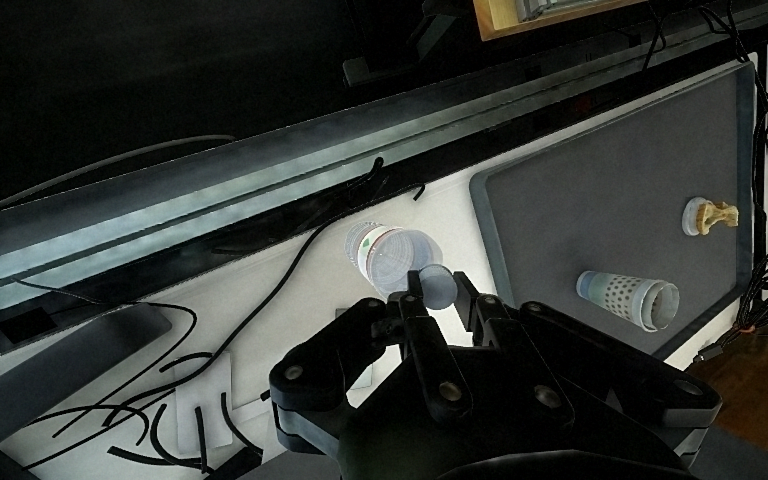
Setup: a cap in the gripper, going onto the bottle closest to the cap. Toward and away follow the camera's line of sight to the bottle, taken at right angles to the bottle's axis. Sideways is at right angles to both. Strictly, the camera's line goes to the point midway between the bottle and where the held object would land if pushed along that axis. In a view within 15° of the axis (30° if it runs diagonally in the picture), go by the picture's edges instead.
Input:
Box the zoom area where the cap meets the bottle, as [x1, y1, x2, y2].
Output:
[360, 240, 460, 340]
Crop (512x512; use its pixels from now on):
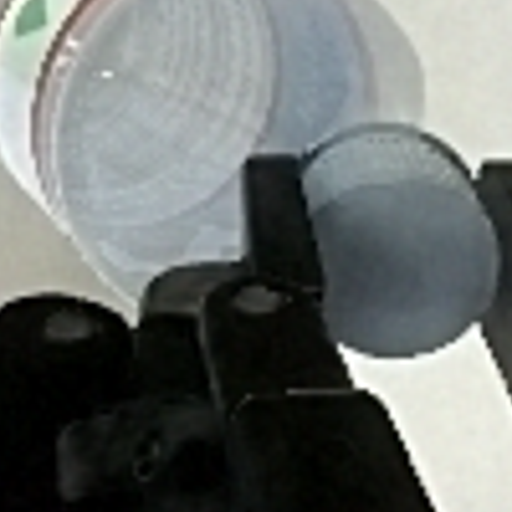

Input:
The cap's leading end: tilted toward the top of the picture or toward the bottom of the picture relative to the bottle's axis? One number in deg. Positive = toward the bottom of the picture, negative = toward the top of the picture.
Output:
-17

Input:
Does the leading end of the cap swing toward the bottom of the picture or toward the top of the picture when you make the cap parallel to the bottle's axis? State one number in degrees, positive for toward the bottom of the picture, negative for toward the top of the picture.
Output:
17

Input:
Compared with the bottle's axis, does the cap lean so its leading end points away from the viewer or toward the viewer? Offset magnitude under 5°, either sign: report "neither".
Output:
away

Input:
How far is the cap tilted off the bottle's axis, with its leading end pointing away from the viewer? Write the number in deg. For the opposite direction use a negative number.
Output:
15

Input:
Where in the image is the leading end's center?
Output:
[377, 215]

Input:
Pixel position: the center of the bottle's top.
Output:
[345, 198]

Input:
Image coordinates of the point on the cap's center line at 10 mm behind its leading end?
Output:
[389, 247]

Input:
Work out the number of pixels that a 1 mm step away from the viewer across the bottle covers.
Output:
6.1

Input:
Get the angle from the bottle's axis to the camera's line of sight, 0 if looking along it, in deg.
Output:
33

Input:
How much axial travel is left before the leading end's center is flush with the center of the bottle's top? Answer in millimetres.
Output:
8.4 mm

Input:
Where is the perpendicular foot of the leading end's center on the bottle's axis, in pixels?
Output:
[375, 215]
